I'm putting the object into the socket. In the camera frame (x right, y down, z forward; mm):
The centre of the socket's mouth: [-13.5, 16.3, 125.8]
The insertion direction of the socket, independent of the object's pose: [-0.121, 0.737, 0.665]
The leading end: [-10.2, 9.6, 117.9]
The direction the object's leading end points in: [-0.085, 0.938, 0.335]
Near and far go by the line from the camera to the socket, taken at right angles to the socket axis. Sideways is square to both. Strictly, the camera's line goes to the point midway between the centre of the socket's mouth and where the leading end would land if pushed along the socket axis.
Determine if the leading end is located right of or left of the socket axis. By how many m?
Right, 0.002 m

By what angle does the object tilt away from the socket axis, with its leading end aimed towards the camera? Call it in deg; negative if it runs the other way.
22

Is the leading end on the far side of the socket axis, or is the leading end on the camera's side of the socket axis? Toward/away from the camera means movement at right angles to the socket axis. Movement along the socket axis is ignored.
Camera's side
